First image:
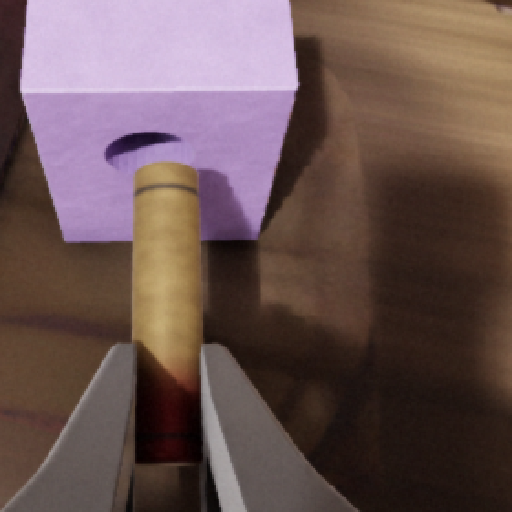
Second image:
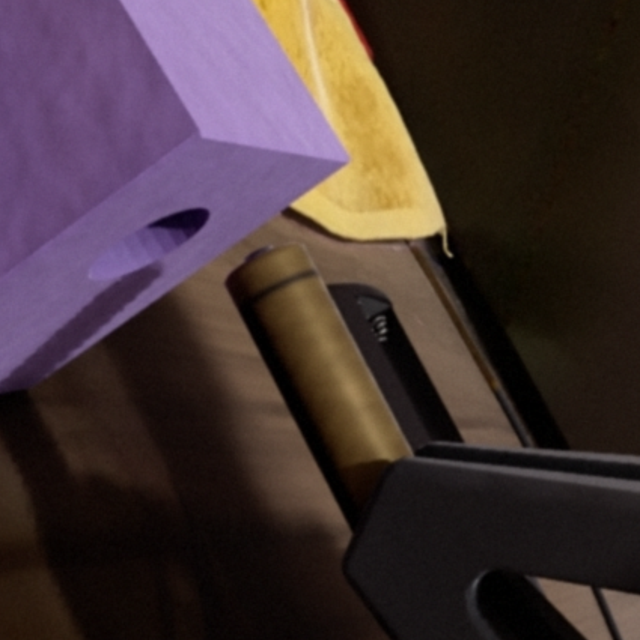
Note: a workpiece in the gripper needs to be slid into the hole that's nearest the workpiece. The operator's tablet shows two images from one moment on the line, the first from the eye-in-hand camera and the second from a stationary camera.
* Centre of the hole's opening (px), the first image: (149, 155)
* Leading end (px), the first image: (166, 166)
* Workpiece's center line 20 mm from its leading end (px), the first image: (167, 289)
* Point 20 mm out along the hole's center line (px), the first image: (150, 263)
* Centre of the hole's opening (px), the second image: (150, 244)
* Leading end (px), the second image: (258, 253)
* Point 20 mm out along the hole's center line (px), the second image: (237, 388)
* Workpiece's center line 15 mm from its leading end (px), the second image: (316, 365)
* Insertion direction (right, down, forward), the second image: [-0.53, -0.84, 0.09]
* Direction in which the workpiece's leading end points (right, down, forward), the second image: [-0.47, -0.88, 0.08]
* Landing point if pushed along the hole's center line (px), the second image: (225, 199)
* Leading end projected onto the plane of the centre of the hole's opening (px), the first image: (165, 125)
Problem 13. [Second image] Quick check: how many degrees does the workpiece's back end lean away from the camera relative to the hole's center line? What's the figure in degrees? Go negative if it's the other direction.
+1
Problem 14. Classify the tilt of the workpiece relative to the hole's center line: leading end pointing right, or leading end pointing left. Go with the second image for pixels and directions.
Right
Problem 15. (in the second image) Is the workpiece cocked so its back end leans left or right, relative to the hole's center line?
Left
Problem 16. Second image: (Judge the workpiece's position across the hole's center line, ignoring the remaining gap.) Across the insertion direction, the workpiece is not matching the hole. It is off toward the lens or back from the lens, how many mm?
Toward the lens, 1.4 mm.
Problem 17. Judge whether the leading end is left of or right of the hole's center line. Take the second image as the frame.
Right
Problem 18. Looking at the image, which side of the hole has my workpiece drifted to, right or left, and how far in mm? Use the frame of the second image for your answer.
Right, 10.1 mm
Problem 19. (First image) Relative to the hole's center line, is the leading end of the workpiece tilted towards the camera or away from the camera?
Towards
